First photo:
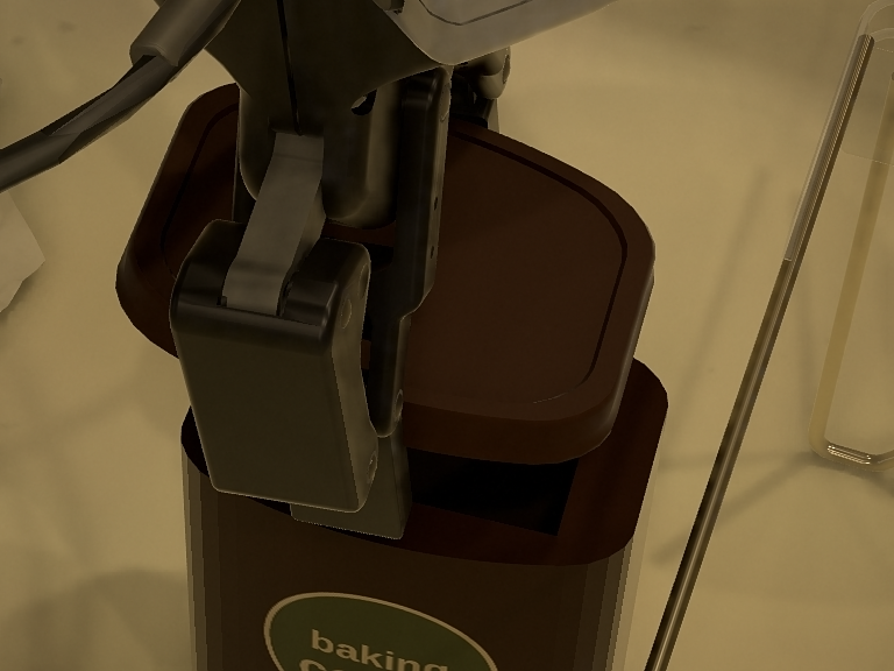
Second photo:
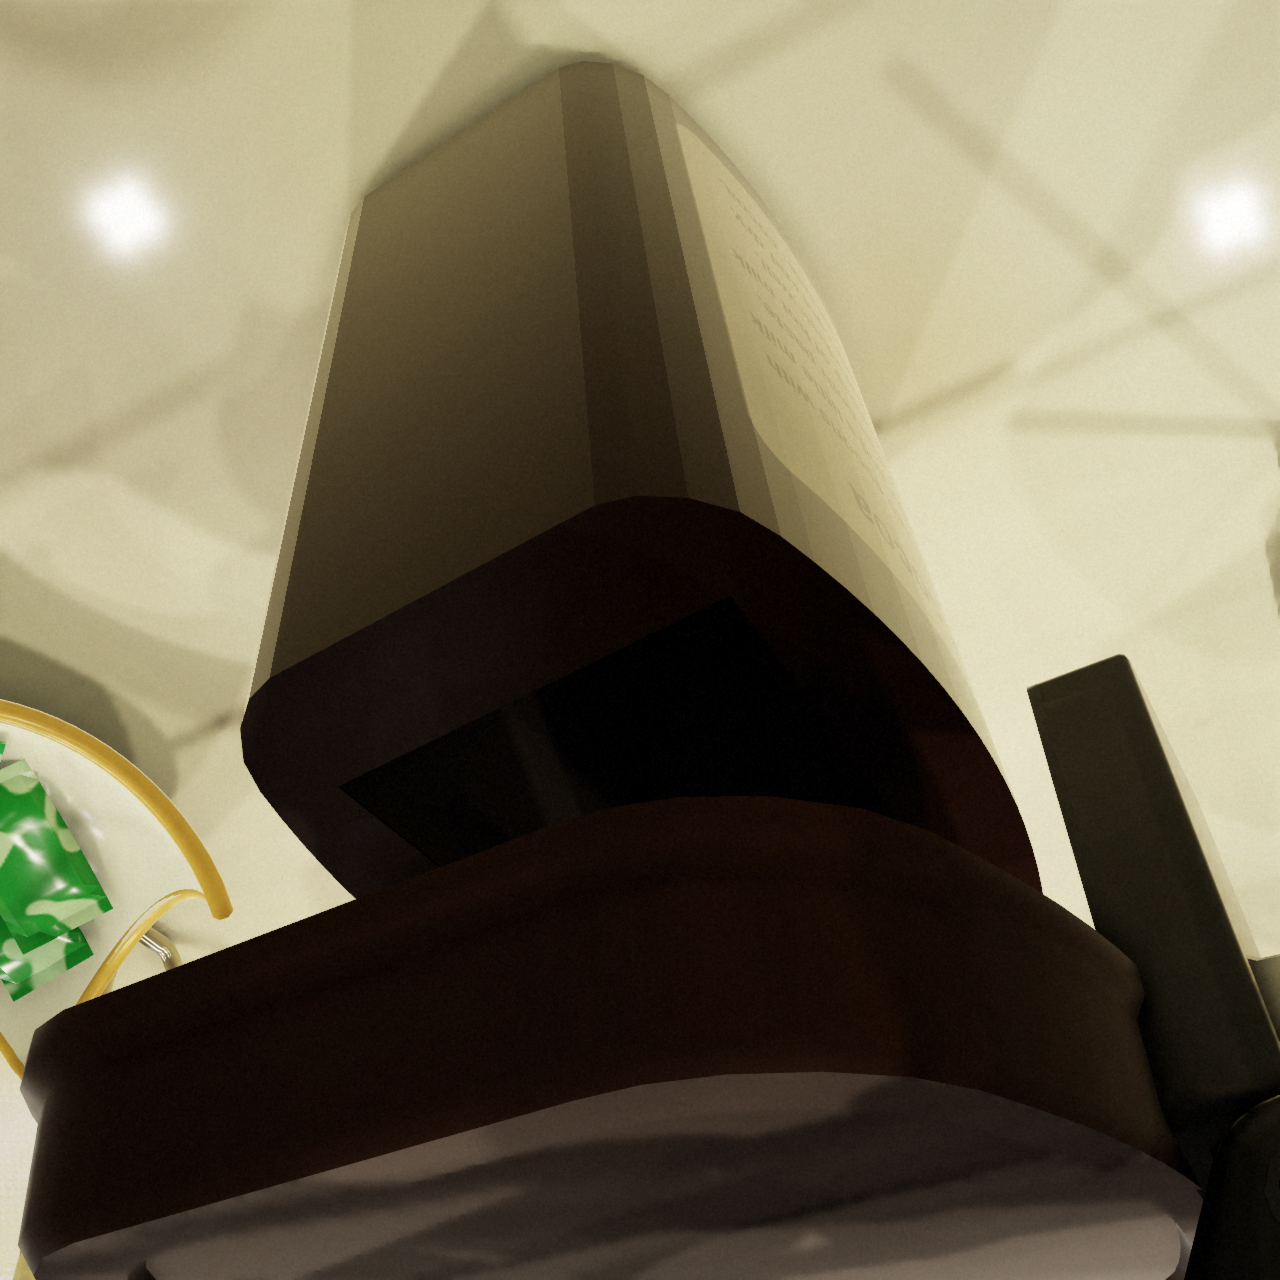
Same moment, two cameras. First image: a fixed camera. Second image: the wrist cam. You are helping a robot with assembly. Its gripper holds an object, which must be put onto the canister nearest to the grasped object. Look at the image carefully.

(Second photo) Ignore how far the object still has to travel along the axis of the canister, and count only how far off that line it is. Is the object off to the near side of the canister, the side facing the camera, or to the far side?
near
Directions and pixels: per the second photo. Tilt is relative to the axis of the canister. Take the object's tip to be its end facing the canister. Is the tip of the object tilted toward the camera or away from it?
toward
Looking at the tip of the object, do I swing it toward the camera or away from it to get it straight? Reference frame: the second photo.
Away
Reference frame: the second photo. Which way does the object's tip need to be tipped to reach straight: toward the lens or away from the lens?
Away from the lens, by 8°.
